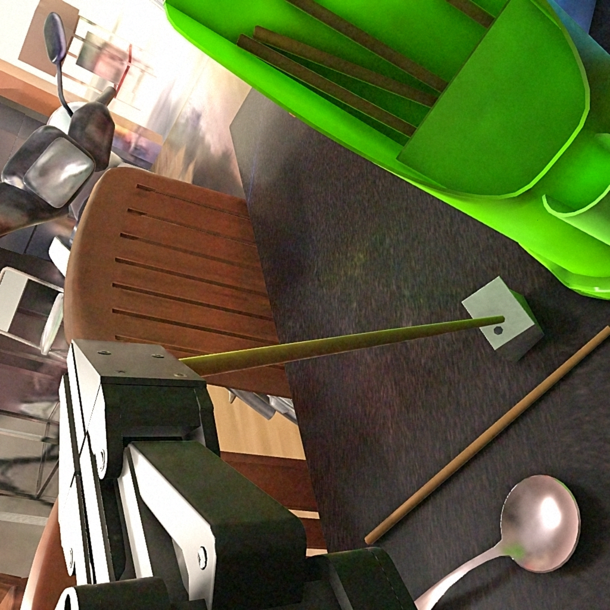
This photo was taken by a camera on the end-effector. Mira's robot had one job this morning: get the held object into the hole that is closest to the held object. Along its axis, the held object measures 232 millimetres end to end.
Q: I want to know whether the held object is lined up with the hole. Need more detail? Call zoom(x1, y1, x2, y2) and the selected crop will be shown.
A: zoom(460, 260, 560, 360)
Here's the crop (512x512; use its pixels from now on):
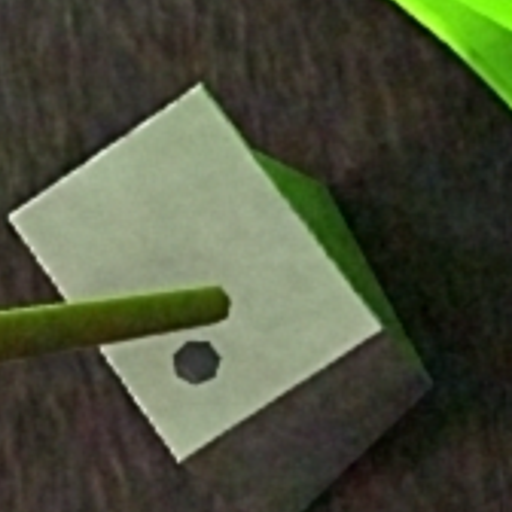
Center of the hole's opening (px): (196, 362)
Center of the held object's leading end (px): (212, 304)
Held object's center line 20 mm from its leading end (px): (122, 318)
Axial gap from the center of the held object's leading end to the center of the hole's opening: 24.3 mm
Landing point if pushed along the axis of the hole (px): (254, 349)
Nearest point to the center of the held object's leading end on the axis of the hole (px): (150, 318)
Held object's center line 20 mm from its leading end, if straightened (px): (173, 263)
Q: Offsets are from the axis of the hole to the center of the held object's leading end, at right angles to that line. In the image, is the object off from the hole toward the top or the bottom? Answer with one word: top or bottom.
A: top
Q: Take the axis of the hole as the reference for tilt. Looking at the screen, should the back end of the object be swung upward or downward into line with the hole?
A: upward
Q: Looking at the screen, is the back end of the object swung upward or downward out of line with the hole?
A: downward
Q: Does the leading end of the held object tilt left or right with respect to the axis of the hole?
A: Right
